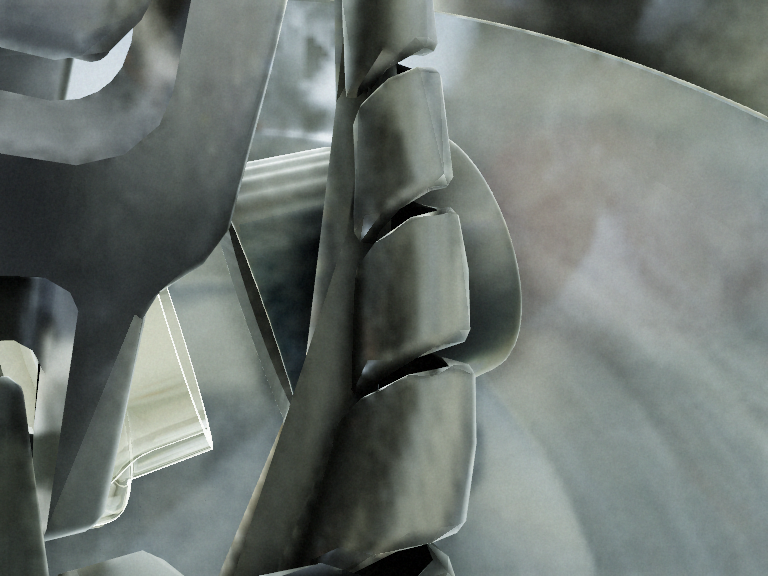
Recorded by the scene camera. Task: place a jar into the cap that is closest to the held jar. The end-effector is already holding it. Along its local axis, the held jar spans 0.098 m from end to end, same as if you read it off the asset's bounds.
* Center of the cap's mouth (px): (254, 319)
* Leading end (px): (177, 332)
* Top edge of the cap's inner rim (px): (211, 194)
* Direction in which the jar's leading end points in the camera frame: [0.91, -0.28, 0.31]
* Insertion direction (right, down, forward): [0.90, -0.32, 0.30]
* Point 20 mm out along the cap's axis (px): (112, 367)
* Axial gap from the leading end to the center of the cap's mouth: 11 mm
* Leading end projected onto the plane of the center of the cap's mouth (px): (251, 307)

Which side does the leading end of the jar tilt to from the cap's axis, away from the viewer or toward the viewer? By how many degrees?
Away, 1°

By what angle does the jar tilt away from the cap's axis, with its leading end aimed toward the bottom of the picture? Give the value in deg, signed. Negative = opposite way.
2

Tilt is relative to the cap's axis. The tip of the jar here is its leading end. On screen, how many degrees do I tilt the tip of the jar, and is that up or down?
2°, up
